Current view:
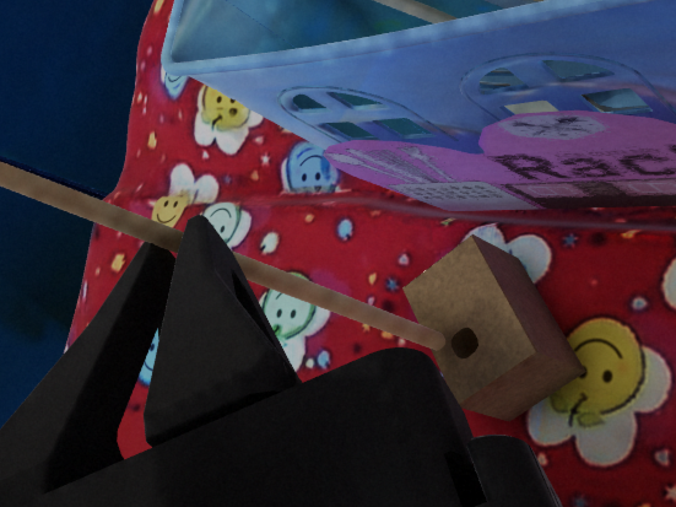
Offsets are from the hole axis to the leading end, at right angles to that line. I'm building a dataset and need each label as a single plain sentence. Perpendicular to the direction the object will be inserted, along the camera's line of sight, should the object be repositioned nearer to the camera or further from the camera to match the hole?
It should be repositioned nearer to the camera.
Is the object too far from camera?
Yes
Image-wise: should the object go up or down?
Up
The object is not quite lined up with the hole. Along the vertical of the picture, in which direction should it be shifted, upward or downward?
Upward
